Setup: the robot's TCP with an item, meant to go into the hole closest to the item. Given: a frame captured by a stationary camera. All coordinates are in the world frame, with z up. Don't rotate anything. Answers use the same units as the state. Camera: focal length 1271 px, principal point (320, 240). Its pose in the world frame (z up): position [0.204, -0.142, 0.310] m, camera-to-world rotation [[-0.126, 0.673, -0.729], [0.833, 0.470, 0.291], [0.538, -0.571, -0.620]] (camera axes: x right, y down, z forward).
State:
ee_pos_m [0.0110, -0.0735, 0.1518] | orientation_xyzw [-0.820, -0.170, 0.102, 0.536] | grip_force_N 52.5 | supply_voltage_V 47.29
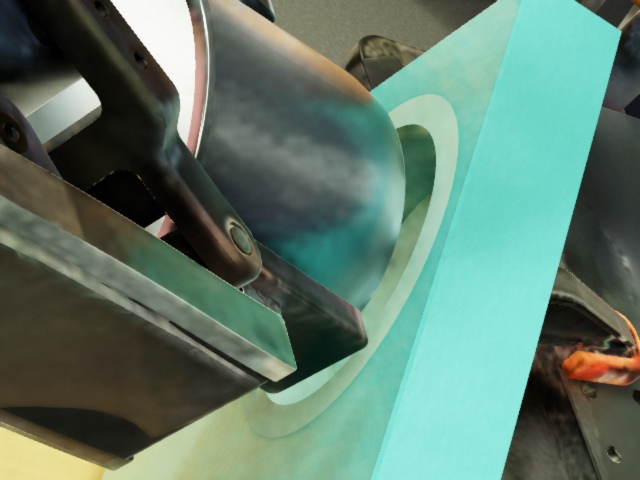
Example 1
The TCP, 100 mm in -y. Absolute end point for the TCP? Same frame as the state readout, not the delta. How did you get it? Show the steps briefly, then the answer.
Now at [0.0110, -0.0735, 0.1518]
Move by [0.0000, -0.1000, 0.0000]
x: 0.0110 + 0.0000 = 0.0110
y: -0.0735 - 0.1000 = -0.1735
z: 0.1518 + 0.0000 = 0.1518
Answer: [0.0110, -0.1735, 0.1518]
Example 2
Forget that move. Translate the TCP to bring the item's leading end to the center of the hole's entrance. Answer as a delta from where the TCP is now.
[-0.0010, 0.0115, -0.0073]
